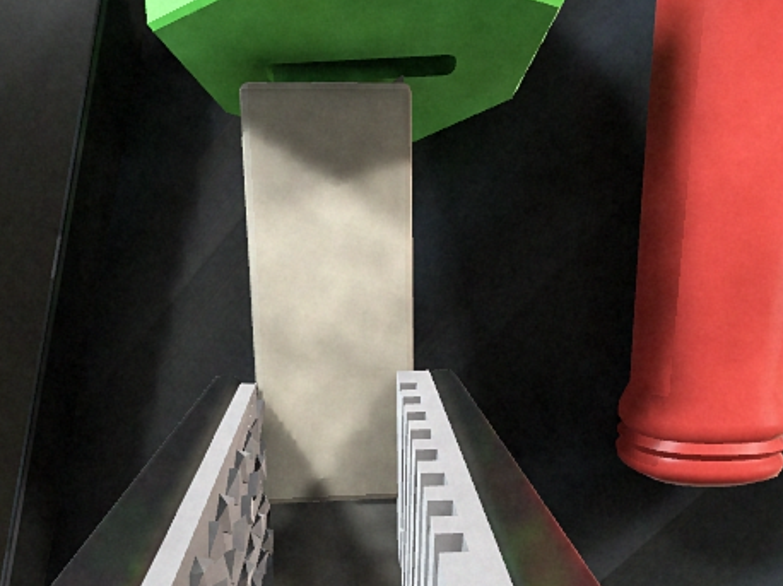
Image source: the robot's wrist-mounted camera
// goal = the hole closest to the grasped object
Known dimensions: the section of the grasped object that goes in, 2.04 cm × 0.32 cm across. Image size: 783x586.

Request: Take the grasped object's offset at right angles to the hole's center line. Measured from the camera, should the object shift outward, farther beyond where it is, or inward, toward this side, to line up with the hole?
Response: Outward

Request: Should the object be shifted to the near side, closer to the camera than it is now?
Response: No

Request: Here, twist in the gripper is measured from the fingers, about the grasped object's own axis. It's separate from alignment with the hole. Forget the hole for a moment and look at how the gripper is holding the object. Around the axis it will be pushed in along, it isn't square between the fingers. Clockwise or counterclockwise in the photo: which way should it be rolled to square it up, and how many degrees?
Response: counterclockwise, 3 degrees

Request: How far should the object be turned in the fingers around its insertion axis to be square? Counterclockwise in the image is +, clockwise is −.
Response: 3°

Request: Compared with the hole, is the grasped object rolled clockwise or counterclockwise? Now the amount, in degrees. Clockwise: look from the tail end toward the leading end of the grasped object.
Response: 8° clockwise

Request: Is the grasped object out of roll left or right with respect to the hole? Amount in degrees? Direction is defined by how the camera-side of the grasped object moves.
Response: 8° right

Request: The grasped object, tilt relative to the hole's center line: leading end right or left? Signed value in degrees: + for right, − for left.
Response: +1

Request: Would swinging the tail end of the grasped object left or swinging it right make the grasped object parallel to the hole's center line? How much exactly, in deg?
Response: 1° right
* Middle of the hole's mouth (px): (359, 70)
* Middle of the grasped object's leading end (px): (328, 73)
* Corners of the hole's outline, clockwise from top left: (259, 64), (458, 54), (453, 75), (271, 84)
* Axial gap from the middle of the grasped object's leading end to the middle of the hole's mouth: 1.6 mm
